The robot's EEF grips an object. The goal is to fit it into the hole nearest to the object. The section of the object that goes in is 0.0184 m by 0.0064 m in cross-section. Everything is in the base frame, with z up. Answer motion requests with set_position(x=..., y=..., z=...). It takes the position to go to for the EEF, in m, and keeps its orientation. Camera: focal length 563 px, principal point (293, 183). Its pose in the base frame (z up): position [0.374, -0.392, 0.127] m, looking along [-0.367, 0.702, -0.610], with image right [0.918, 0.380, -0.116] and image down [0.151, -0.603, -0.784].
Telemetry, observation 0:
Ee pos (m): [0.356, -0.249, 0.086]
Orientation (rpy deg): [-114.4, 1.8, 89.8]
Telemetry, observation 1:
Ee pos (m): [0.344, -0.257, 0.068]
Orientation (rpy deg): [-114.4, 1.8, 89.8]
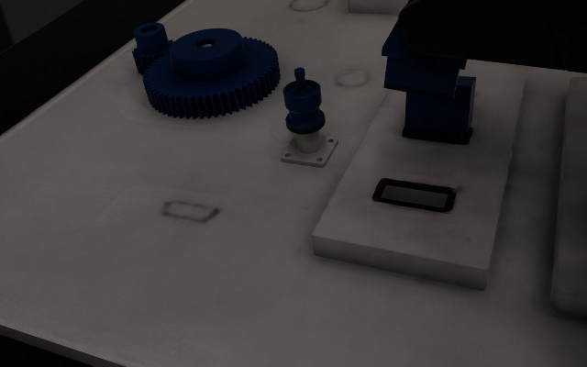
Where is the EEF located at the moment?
[0.344, -0.257, 0.068]

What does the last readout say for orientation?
[-114.4, 1.8, 89.8]

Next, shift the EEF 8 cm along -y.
set_position(x=0.344, y=-0.337, z=0.068)

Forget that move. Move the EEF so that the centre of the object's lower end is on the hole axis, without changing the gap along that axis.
set_position(x=0.344, y=-0.260, z=0.068)

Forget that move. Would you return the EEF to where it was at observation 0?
set_position(x=0.356, y=-0.249, z=0.086)
